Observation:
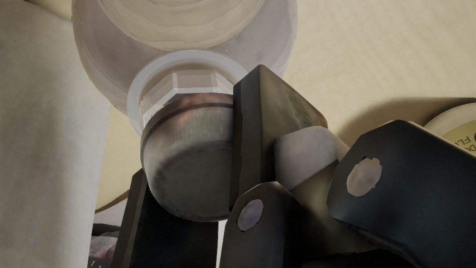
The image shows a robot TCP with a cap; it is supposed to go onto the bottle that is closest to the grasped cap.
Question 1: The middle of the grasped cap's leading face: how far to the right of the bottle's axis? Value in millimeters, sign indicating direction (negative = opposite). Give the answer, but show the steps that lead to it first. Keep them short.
Leading end at [208, 145], bottle at [195, 130]
Gap along the axis ≈ 5.5 mm
Pushed straight on, it lands at [206, 130]
Its miss has a component of 11.4 px to the right
Scale that way ≈ 4.43 px/mm
Offset = 11.4 / 4.43 = 2.6 mm
So: 2.6
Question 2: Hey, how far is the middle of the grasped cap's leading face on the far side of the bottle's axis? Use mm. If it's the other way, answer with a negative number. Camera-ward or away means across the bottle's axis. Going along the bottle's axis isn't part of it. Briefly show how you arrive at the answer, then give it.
Leading end at [208, 145], bottle at [195, 130]
Gap along the axis ≈ 5.5 mm
Pushed straight on, it lands at [206, 130]
Its miss has a component of 0.8 px further from the camera
Scale that way ≈ 3.46 px/mm
Offset = 0.8 / 3.46 = 0.2 mm
So: 0.2
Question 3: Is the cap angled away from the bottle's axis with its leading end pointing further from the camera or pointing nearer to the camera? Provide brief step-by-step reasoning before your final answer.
Leading end at [208, 145]
10 mm back along its center line: [212, 179]
If it were straight, that would be at [212, 176]
The difference has a component of 3.3 px further from the camera
At about 3.54 px/mm, that's 3.3 / 3.54 = 0.9 mm
Its back end leans asin(0.9 / 10) = 5° that way, so its leading end points nearer to the camera
So: nearer
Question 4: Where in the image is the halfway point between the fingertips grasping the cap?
[225, 142]
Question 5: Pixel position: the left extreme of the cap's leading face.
[139, 153]
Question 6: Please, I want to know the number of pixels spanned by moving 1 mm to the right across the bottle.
4.4
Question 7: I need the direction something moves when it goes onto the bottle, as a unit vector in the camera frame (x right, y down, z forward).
[-0.12, -0.62, 0.77]
